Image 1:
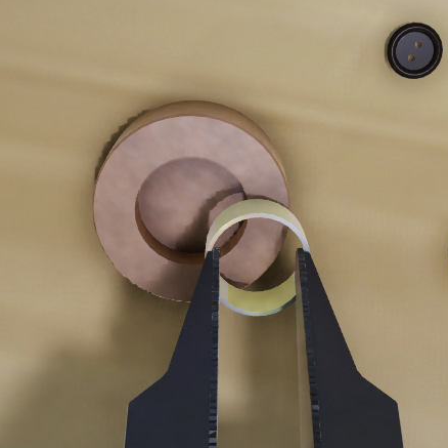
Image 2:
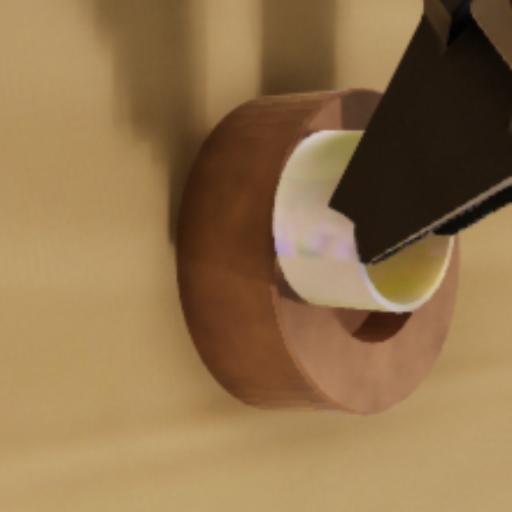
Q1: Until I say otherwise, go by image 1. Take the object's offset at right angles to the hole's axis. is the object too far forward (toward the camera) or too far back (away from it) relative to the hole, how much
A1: too far back, 5.7 mm
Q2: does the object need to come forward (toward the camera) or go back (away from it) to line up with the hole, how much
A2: forward, 5.7 mm
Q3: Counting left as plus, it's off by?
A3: -12.8 mm
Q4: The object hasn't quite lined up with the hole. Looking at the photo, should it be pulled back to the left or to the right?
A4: It should be pulled back to the left.
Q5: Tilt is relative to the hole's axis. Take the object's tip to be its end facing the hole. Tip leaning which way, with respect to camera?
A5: Away from the camera.
